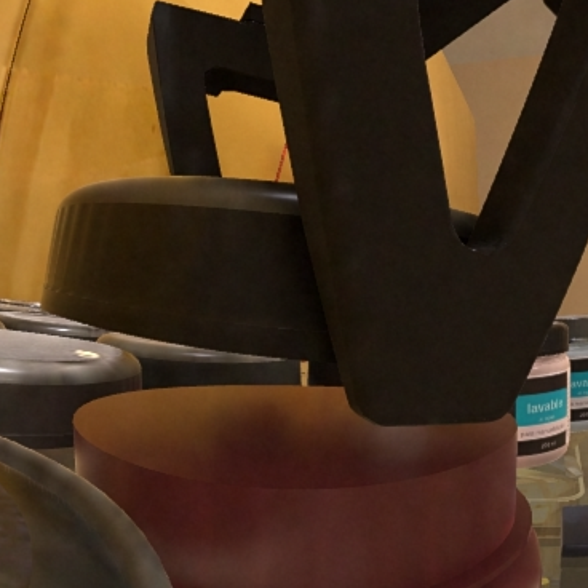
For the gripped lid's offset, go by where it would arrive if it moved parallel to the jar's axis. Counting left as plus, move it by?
-1 mm
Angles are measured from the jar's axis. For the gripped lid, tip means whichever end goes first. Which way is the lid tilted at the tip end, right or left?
Left
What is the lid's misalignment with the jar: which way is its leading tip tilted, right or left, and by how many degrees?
Left, 4 degrees
